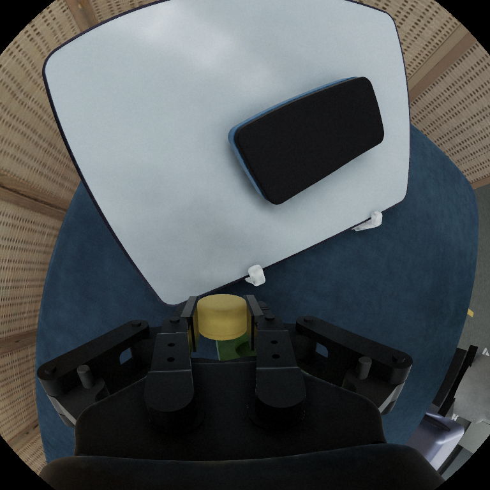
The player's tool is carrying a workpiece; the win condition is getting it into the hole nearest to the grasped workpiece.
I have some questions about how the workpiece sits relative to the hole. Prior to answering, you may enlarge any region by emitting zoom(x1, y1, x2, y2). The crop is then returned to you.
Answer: zoom(100, 230, 310, 440)
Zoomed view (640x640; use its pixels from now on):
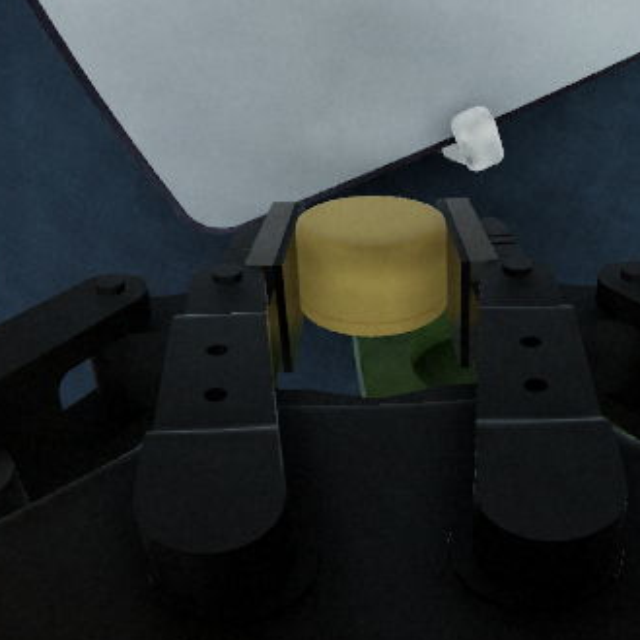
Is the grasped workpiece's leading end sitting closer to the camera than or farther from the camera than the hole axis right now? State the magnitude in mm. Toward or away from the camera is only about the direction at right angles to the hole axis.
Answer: Closer, 9.3 mm
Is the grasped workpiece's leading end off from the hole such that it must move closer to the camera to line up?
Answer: No
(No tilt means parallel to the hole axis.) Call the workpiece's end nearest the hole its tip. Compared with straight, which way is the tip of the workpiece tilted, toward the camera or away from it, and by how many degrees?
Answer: Toward the camera, 14°
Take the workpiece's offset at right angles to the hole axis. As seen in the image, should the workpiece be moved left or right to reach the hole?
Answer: Right
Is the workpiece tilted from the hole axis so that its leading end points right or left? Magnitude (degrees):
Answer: Right, 1 deg
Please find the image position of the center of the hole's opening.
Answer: (478, 350)
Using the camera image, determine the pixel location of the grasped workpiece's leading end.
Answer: (373, 299)
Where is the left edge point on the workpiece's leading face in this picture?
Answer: (301, 297)
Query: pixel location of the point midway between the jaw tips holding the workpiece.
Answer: (372, 252)
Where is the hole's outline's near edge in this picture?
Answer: (482, 402)
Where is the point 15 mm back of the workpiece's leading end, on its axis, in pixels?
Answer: (371, 234)
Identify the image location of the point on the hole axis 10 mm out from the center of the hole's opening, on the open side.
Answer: (480, 322)
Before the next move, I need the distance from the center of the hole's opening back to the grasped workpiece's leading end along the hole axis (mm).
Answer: 25.0 mm
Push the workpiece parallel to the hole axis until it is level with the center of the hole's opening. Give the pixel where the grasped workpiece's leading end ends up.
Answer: (378, 377)
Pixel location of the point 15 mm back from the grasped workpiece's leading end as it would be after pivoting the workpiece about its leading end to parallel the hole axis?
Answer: (370, 243)
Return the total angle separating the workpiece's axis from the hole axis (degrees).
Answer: 14 deg
